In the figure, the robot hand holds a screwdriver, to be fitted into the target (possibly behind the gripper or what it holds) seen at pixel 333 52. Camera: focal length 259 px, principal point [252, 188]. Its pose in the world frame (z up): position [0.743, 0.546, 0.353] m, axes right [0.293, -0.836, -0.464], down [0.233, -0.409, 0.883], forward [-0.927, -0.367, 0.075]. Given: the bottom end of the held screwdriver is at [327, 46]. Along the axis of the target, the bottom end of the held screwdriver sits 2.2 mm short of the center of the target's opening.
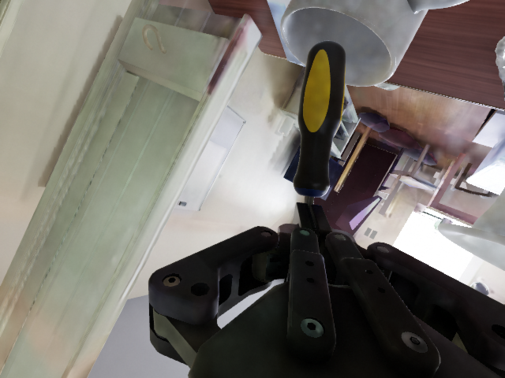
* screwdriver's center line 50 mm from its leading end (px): [318, 121]
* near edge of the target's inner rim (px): [352, 18]
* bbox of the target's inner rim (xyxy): [284, 8, 390, 84]
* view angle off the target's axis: 63°
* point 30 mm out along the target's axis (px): [312, 92]
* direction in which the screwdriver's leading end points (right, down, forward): [0.12, -0.99, 0.02]
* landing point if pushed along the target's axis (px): [329, 43]
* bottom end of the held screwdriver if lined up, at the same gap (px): [332, 55]
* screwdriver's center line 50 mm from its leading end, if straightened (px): [291, 115]
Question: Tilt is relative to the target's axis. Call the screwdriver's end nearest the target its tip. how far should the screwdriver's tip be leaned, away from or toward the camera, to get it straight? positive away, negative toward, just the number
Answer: -5°
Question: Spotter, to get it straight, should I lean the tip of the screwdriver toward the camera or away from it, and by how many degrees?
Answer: Toward the camera, 5°
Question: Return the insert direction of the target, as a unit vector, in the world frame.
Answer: [0.00, 0.00, -1.00]
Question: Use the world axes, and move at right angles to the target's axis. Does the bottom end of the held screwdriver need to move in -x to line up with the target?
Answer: yes
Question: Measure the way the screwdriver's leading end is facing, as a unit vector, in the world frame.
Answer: [-0.22, 0.29, -0.93]
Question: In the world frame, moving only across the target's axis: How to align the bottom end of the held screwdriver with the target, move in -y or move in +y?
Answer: -y
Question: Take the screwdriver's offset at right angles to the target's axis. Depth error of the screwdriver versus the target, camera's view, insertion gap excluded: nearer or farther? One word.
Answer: nearer
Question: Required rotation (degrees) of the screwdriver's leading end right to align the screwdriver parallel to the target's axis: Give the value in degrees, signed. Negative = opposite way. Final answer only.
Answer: 21
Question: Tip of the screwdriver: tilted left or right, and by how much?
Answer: Left by 21°
